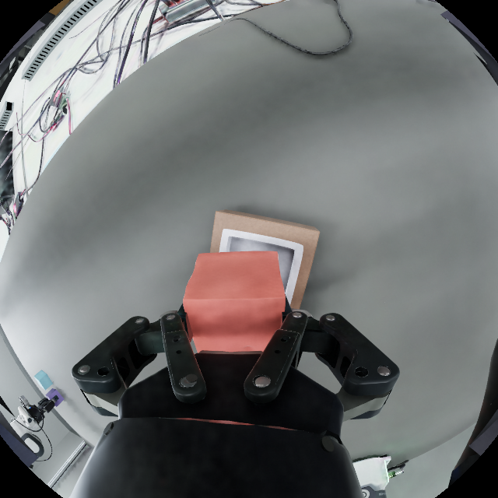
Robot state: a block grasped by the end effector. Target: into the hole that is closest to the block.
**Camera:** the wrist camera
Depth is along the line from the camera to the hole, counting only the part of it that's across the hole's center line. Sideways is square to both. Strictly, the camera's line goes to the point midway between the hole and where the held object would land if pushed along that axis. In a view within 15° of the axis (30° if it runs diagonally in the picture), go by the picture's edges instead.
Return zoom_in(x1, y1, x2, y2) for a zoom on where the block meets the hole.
zoom_in(170, 220, 320, 370)
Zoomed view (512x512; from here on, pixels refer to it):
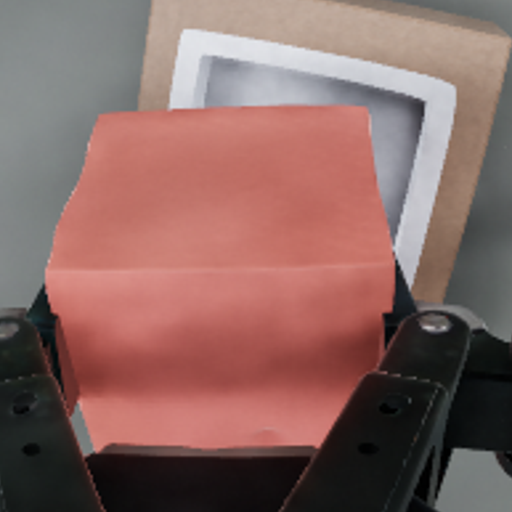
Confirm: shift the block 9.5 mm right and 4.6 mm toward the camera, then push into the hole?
Not yet. Tilt the block's tail end 15 deg left and 8 deg toward the camera, pivoting on its leading end. Twist it 10 deg clockwise, as seen from its tail end. Then make that move, and push it straight in.
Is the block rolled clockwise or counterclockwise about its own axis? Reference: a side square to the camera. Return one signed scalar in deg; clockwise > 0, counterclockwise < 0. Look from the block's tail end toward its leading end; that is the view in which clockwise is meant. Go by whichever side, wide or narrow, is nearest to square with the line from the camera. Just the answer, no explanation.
-4
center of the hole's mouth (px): (295, 179)
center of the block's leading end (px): (239, 213)
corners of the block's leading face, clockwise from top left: (94, 109), (374, 101), (363, 298), (126, 304)
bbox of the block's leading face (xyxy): [94, 101, 374, 304]
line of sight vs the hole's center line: 21 deg
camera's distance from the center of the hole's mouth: 20.7 cm
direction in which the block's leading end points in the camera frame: [-0.02, -0.44, 0.90]
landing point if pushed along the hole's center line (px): (259, 178)
